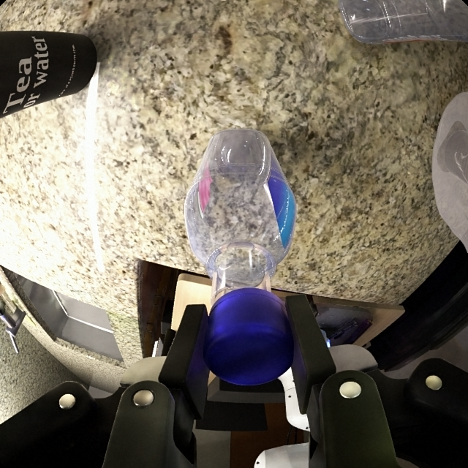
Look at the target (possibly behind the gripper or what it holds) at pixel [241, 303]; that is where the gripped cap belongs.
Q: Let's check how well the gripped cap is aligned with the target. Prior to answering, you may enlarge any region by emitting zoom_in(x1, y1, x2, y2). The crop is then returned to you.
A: zoom_in(150, 240, 320, 410)
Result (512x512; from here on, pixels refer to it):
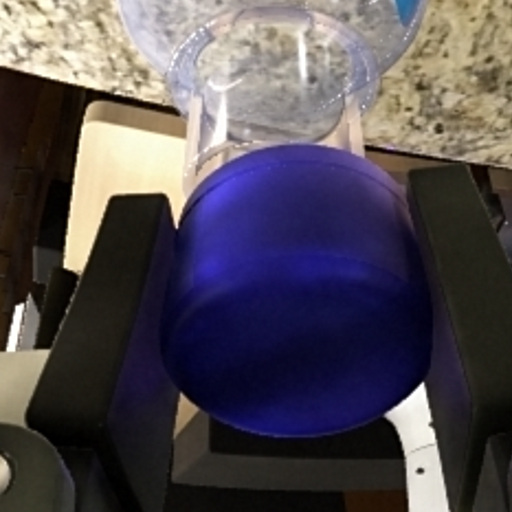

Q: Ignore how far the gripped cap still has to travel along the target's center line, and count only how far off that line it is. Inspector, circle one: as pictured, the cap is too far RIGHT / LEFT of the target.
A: Right

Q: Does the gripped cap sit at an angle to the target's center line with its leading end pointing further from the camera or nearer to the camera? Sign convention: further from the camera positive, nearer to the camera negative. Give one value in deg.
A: 22.3

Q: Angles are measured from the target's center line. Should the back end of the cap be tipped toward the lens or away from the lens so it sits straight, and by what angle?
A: Away from the lens, 22.3°
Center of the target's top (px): [274, 189]
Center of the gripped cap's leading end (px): [296, 244]
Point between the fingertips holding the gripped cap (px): [296, 244]
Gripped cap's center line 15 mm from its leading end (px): [299, 326]
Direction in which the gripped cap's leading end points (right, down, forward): [0.03, -0.28, 0.96]
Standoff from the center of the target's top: 8.5 mm
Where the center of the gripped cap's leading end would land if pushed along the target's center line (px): [295, 190]
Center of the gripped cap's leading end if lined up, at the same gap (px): [274, 243]
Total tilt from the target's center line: 22.3°
